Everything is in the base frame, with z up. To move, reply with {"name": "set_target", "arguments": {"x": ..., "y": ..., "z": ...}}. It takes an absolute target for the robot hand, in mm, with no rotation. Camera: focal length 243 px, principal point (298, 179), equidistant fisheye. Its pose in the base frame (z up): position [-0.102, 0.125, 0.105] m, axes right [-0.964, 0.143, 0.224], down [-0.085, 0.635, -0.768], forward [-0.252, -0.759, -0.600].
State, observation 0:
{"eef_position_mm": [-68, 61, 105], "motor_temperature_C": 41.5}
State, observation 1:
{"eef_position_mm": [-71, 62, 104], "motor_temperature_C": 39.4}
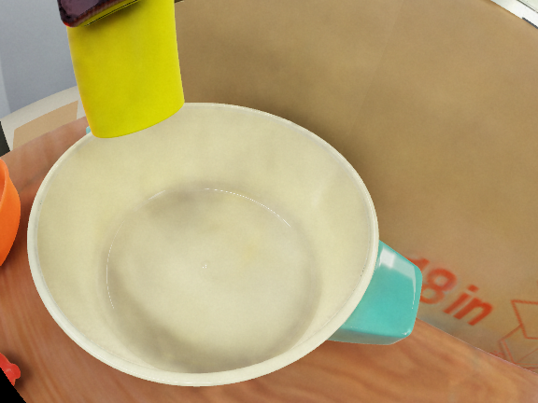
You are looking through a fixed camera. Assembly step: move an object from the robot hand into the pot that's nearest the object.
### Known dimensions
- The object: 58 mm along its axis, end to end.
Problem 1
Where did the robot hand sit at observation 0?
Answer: [-68, 61, 105]
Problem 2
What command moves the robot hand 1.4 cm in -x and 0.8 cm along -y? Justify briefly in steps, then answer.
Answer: Now at [-71, 62, 104]
Move by [-14, -8, 0]
x: -71 - 14 = -85
y: 62 - 8 = 54
z: 104 + 0 = 104
Final answer: {"name": "set_target", "arguments": {"x": -85, "y": 54, "z": 104}}
